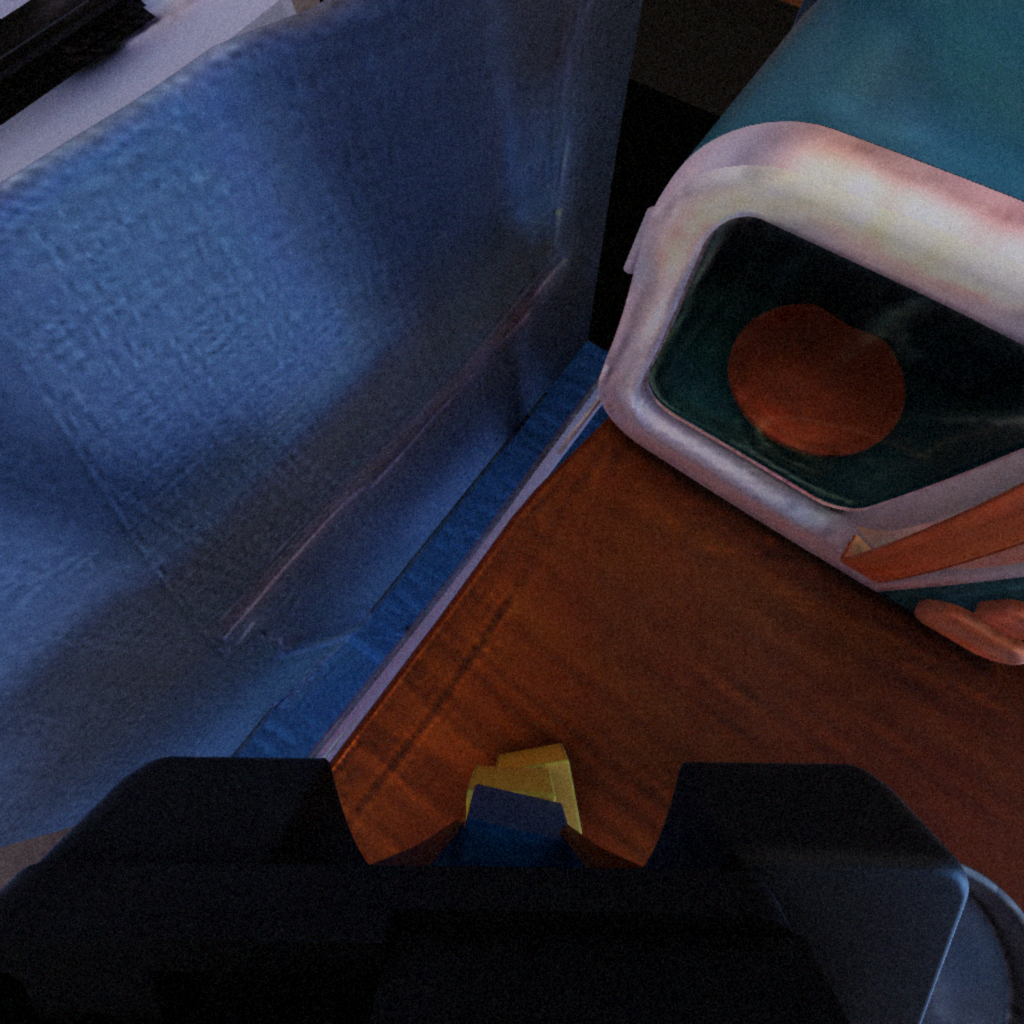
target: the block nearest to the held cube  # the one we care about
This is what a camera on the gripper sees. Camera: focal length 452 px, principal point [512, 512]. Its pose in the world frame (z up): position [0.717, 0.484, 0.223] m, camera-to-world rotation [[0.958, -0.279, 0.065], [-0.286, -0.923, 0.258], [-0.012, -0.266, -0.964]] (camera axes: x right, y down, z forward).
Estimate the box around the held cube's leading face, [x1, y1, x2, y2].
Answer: [454, 782, 563, 910]
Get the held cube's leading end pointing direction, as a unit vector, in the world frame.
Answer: [-0.01, 0.01, -1.00]
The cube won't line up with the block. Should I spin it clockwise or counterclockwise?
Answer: Spin it 11° counterclockwise.
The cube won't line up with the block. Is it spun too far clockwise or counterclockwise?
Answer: It's spun 11° too far clockwise.
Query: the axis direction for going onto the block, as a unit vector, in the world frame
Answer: [0.00, 0.00, -1.00]
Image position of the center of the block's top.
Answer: [510, 846]
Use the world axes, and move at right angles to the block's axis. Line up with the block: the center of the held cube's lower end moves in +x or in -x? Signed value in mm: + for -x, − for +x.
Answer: 0
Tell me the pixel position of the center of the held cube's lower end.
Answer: [509, 844]
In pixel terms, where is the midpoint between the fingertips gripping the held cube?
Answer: [506, 834]
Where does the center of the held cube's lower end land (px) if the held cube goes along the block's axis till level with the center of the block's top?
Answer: [509, 843]
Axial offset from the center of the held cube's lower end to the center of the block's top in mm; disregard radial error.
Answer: 1 mm
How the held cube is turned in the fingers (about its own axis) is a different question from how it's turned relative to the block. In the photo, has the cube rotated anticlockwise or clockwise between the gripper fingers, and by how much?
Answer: It has rotated 11° clockwise between the fingers.
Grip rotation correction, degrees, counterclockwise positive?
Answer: +11°
